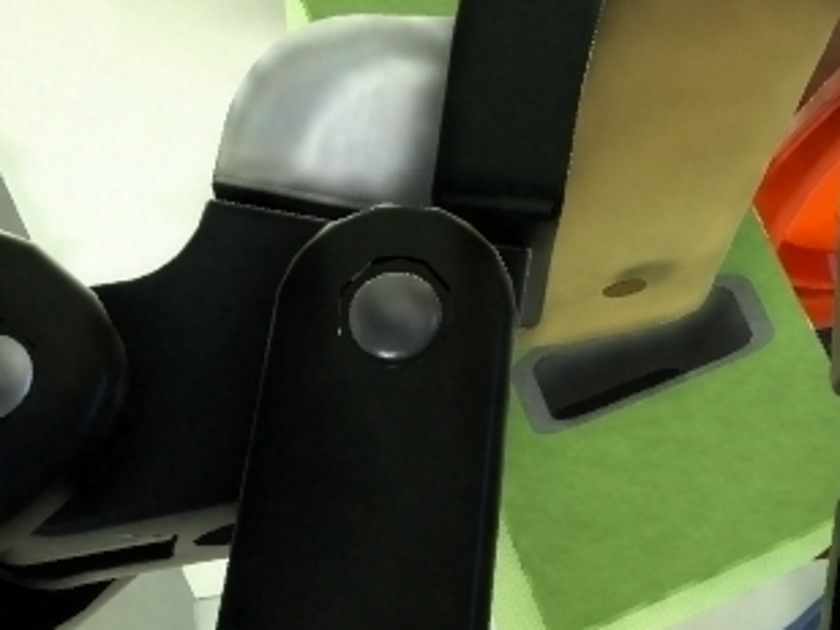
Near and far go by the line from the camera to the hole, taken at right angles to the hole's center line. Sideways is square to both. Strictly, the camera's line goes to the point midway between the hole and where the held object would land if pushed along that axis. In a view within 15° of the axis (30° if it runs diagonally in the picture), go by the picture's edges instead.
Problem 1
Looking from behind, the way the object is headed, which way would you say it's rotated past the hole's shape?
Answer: Clockwise.
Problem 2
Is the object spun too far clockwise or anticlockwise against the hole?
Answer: clockwise
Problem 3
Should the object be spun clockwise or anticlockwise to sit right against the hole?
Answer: anticlockwise
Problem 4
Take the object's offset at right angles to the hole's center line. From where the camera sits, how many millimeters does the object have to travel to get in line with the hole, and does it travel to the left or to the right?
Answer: 7.2 mm, to the right
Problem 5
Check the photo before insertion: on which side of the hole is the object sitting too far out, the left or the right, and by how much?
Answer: The left, 7.2 mm
